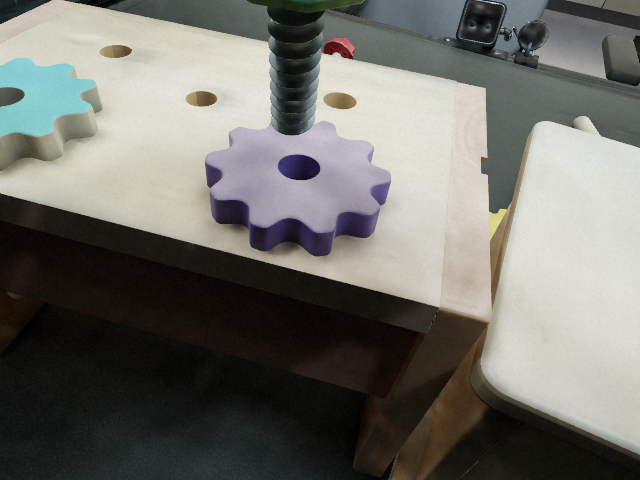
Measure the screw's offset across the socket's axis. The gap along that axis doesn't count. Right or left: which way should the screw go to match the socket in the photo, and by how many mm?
Right, 3.1 mm
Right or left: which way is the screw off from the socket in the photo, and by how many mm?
Left, 3.1 mm
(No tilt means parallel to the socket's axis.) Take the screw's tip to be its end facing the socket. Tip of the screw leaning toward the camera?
No
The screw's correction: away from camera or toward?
Toward the camera.
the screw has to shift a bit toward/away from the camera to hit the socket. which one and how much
toward, 2.4 mm
